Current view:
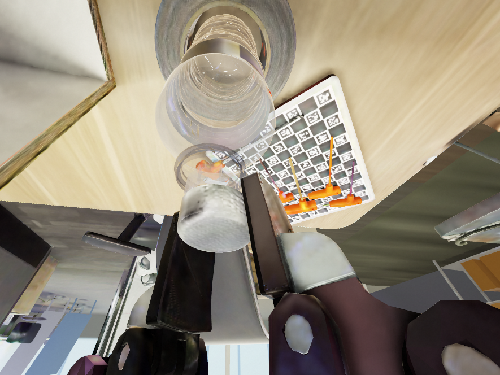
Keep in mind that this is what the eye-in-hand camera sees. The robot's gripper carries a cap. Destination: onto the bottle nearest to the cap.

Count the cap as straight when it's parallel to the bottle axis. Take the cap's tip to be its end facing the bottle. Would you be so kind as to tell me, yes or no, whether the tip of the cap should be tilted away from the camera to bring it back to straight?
No

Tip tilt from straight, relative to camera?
4.2° away from the camera.

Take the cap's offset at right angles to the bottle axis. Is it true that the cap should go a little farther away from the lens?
No

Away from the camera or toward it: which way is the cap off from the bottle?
away

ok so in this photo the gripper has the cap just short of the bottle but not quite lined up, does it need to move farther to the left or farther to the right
farther to the left
